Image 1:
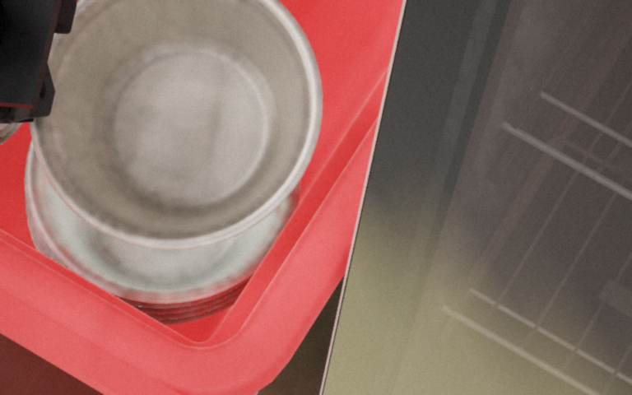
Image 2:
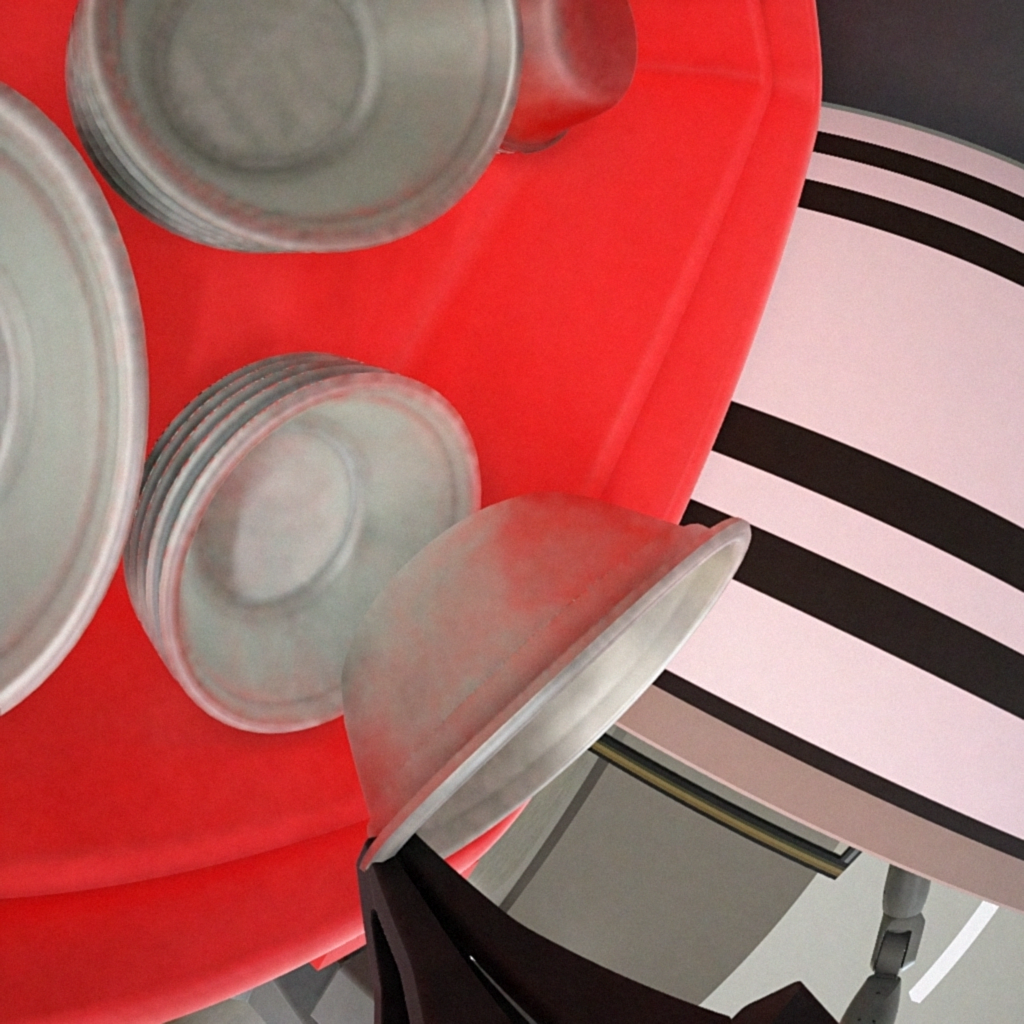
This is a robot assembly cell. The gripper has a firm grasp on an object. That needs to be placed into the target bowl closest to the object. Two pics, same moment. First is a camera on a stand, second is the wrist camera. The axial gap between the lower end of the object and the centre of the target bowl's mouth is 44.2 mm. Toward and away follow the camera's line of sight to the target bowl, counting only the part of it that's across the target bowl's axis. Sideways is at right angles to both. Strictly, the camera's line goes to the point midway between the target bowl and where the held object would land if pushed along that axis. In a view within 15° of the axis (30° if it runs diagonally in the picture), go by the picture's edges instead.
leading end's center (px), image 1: [187, 127]
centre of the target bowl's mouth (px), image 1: [164, 173]
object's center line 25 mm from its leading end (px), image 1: [182, 116]
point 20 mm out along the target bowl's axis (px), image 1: [165, 158]
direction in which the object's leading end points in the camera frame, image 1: [0.06, 0.19, 0.98]
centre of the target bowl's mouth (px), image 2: [353, 575]
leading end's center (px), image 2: [463, 605]
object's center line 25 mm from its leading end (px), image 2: [514, 658]
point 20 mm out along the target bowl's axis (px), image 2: [388, 601]
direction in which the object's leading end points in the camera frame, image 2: [-0.65, -0.59, 0.48]
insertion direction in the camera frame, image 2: [-0.78, -0.38, 0.49]
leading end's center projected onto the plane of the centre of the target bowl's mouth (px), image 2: [377, 548]
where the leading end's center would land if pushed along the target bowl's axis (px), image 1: [186, 161]

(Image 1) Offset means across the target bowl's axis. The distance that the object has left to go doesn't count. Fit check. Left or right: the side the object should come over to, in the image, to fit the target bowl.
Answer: Left

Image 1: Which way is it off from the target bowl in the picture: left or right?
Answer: Right

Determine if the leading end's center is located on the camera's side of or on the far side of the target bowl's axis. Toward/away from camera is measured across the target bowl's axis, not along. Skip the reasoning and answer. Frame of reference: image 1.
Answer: far side

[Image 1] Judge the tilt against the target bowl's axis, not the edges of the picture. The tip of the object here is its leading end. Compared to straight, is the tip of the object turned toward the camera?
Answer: No

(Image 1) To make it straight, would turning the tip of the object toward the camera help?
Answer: Yes

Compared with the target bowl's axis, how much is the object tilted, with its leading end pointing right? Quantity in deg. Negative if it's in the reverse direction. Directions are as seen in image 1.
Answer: 7

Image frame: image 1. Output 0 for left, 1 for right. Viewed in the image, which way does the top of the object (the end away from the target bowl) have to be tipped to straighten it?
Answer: 1

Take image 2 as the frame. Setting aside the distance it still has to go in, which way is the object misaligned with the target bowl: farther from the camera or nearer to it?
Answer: Farther

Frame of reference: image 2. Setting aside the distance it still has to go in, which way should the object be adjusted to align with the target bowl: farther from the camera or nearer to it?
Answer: Nearer
